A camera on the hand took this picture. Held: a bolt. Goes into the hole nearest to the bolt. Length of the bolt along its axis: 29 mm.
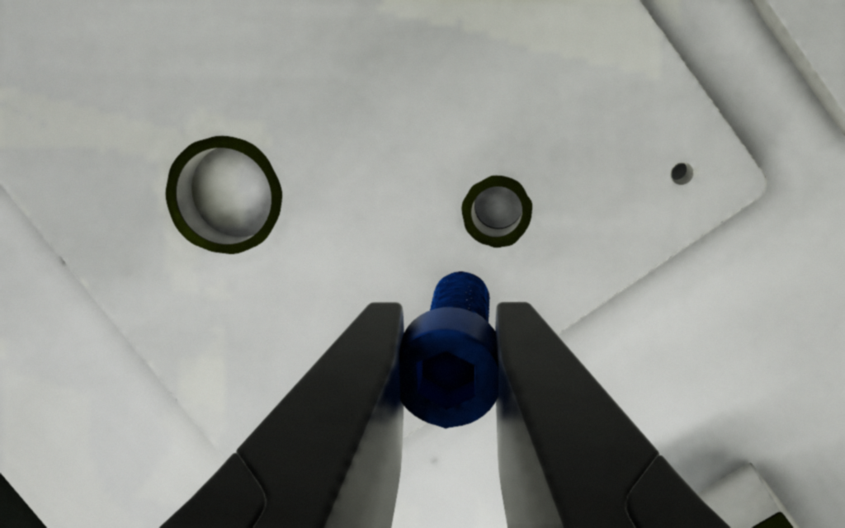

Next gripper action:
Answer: Swing the bolt's back end 6.2° toward the top of the picture, pivoting on its leading end. Shift the bolt 4 mm to the right and 9 mm toward the top of the picture. Then push it straight in.
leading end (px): (461, 296)
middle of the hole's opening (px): (496, 212)
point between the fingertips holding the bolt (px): (440, 336)
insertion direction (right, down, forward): [0.12, -0.21, 0.97]
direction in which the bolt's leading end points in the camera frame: [0.10, -0.32, 0.94]
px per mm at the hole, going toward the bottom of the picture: 5.7
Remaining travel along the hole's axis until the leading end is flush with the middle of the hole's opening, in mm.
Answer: Can't tell exactly from nearly end-on: about 14 to 30 mm. A side view would settle it.
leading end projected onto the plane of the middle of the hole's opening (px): (473, 259)
